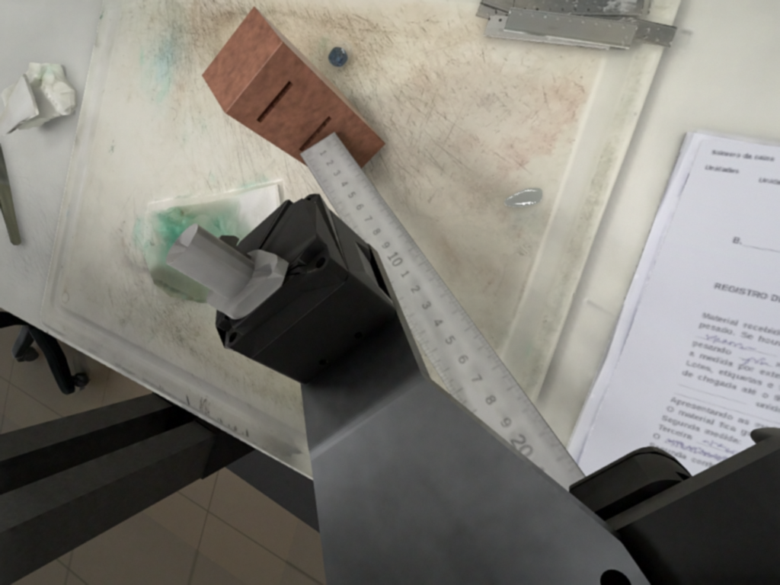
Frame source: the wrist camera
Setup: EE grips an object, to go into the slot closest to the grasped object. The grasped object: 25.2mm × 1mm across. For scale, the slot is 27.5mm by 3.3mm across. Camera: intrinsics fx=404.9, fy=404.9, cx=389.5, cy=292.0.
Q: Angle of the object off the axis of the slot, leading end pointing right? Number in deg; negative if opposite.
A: 1
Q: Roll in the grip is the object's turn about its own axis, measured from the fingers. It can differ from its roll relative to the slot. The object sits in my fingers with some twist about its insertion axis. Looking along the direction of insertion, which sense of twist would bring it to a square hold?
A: Counterclockwise
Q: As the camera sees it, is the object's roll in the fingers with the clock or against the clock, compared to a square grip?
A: with the clock
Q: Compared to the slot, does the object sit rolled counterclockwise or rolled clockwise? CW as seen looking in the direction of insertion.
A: clockwise
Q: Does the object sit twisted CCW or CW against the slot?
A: It sits twisted 18° CW.
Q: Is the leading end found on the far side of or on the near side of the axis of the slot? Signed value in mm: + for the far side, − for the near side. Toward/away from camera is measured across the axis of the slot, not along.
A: 0.2
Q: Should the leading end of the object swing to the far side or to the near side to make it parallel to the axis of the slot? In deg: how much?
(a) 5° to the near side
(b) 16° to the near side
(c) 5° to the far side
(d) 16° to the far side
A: a
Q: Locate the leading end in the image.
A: (317, 143)
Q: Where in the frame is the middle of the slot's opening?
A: (315, 134)
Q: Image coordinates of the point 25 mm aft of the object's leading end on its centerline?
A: (334, 168)
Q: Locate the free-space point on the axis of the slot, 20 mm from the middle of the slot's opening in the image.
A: (330, 154)
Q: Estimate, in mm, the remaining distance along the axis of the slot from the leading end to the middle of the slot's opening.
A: 6.8 mm
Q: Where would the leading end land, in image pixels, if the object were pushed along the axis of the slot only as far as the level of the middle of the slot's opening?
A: (312, 136)
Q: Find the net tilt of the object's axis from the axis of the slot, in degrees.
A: 5
